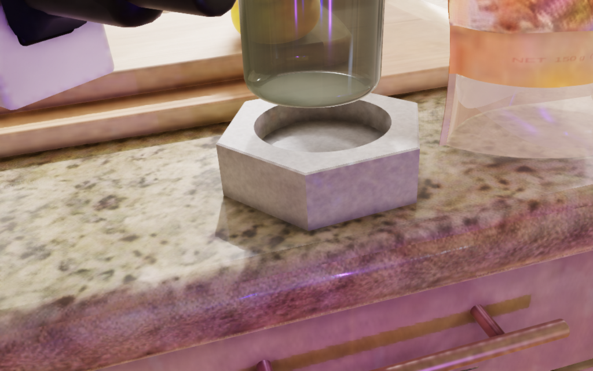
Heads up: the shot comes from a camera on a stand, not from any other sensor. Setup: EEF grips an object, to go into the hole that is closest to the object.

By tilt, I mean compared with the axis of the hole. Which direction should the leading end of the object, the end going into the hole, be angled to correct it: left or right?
right
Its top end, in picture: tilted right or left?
right
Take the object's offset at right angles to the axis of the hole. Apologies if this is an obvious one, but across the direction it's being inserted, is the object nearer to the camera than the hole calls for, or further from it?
further
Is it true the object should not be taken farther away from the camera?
Yes
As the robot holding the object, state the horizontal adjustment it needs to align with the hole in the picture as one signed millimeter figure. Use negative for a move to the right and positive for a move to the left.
-4 mm
